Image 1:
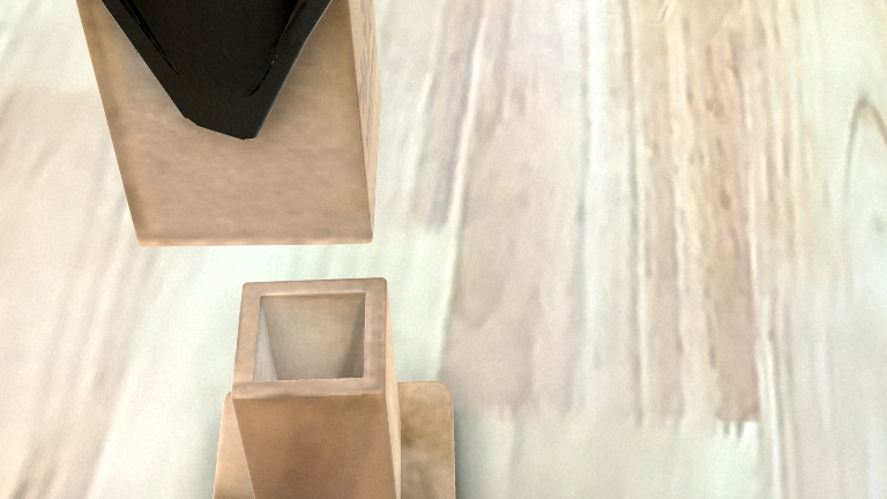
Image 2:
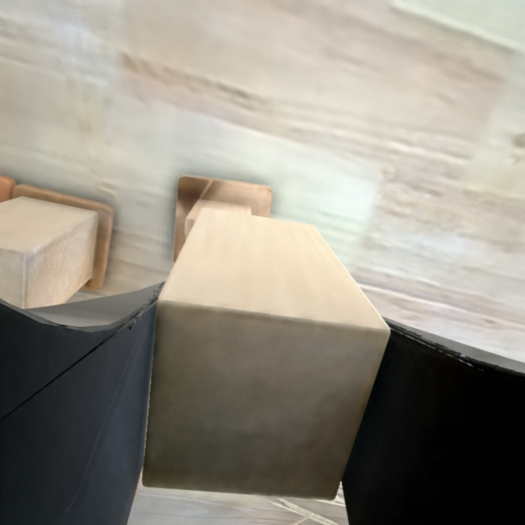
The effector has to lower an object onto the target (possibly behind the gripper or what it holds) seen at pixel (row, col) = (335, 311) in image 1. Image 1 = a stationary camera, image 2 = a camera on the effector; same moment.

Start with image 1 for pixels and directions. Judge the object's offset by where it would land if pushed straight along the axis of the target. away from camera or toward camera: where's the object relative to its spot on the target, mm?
away from camera, 15.6 mm

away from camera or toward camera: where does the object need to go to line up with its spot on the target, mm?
toward camera, 15.6 mm

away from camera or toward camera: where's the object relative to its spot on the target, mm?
away from camera, 15.6 mm

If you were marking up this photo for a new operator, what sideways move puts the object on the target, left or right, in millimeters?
Right, 3.5 mm

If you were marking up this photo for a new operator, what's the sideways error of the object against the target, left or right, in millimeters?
Left, 3.5 mm

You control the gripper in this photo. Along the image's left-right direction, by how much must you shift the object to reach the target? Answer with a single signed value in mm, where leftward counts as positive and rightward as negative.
-3.5 mm
